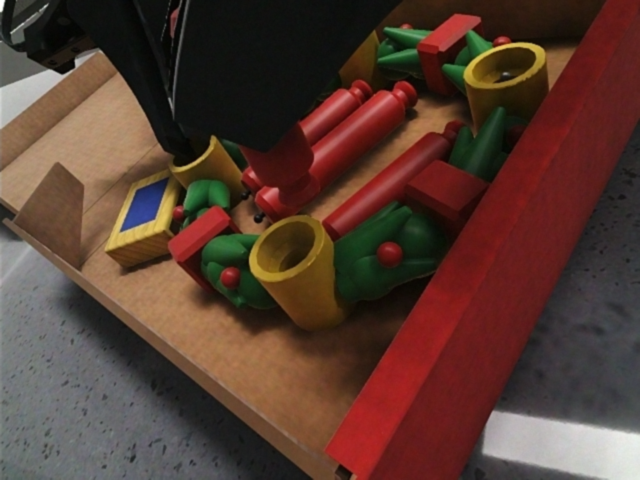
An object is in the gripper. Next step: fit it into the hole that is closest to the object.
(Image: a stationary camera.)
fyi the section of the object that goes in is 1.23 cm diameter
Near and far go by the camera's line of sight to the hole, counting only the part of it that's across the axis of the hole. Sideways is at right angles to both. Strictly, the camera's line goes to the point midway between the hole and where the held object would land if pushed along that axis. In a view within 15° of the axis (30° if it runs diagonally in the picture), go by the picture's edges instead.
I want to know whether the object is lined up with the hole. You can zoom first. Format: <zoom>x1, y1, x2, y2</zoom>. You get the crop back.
<zoom>250, 90, 440, 280</zoom>
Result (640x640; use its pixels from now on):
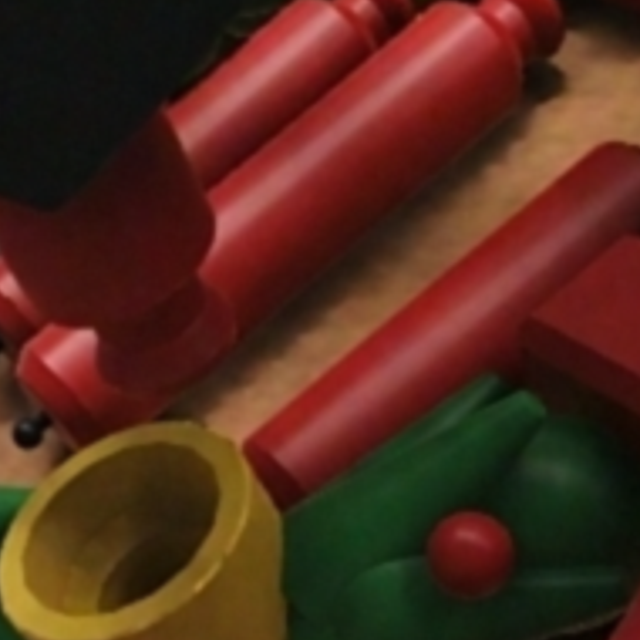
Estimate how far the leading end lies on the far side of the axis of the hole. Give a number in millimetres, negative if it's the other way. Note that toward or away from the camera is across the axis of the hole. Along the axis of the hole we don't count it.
3
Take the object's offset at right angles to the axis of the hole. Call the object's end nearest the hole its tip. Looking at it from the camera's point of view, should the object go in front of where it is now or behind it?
front
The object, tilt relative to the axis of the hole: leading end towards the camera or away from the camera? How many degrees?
2° towards
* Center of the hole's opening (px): (118, 526)
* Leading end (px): (174, 354)
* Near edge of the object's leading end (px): (200, 388)
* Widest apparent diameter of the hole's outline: 222 px
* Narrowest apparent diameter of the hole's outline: 141 px
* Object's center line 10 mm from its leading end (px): (122, 259)
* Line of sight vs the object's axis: 56°
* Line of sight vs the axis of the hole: 50°
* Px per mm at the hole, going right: 11.9
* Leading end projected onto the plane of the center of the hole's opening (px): (220, 428)
